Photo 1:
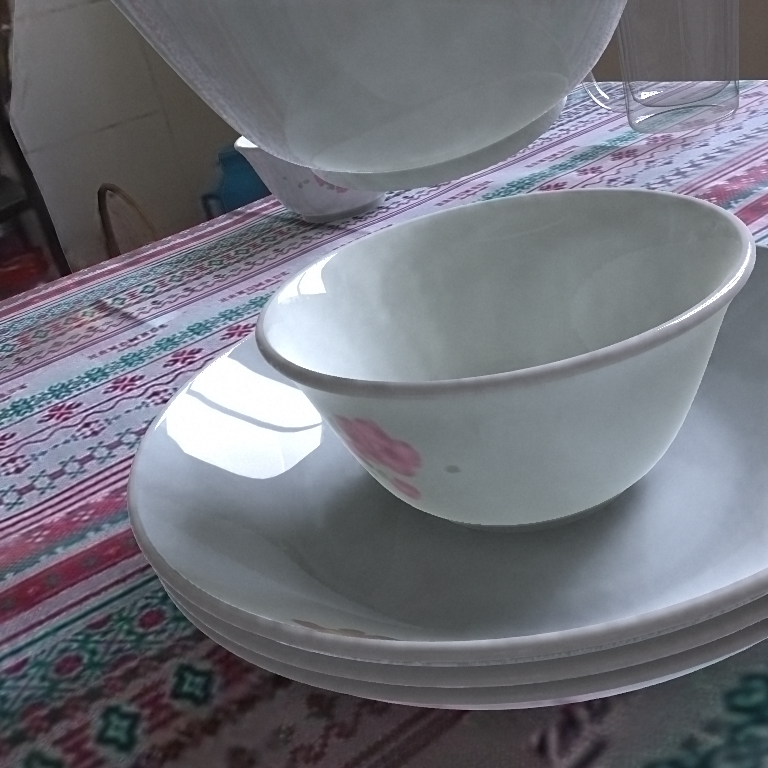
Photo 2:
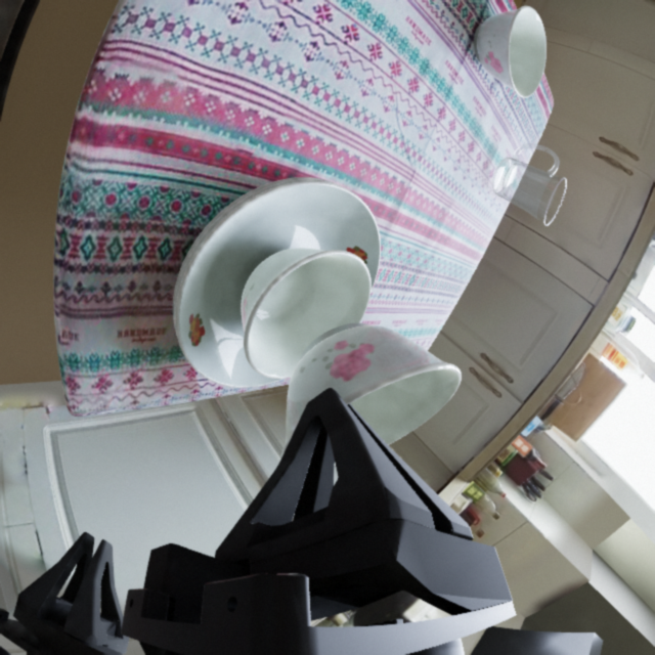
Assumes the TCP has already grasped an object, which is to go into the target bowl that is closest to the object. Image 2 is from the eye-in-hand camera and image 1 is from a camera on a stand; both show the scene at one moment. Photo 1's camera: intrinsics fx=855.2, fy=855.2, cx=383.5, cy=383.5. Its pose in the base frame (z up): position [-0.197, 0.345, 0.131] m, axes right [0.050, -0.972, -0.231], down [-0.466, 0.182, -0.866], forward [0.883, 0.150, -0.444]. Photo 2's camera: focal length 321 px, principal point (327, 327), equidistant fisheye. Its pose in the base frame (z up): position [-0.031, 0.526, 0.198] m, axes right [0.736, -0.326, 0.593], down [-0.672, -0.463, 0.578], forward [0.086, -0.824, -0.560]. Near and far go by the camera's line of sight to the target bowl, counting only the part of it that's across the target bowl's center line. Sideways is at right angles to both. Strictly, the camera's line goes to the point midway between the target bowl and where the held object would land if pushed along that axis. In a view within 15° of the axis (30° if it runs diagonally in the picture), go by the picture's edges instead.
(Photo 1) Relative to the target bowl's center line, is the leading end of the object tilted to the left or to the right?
right
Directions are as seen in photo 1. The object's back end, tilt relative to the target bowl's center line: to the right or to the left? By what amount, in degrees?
left, 1.8°
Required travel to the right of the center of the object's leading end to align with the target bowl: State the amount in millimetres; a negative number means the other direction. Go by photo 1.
6
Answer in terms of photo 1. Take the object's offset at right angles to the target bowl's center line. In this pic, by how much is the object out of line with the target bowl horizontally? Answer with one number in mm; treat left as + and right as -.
+6 mm
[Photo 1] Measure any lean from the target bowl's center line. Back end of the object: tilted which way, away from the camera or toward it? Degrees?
Toward the camera, 15.2°
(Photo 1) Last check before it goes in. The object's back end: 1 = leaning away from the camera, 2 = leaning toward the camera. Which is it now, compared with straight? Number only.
2
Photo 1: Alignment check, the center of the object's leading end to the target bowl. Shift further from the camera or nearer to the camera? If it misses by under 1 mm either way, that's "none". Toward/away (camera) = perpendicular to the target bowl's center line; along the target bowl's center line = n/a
further
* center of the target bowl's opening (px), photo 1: (492, 268)
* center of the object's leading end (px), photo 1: (432, 116)
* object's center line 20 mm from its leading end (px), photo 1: (408, 18)
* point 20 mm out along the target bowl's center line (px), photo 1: (475, 181)
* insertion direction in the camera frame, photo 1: [0.23, 0.87, 0.44]
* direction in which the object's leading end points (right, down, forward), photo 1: [0.26, 0.71, 0.66]
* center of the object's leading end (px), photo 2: (339, 352)
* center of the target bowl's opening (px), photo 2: (314, 321)
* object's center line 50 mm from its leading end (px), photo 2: (374, 421)
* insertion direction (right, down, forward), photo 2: [-0.59, -0.58, 0.56]
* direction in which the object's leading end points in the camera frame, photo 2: [-0.37, -0.72, 0.58]
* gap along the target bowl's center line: 36 mm
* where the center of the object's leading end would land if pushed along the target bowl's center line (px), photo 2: (307, 320)
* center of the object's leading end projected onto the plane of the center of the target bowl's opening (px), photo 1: (465, 280)
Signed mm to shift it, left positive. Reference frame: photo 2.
-3 mm
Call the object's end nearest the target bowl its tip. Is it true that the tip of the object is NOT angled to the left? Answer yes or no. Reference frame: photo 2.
yes
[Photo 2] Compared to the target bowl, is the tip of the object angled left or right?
Right.
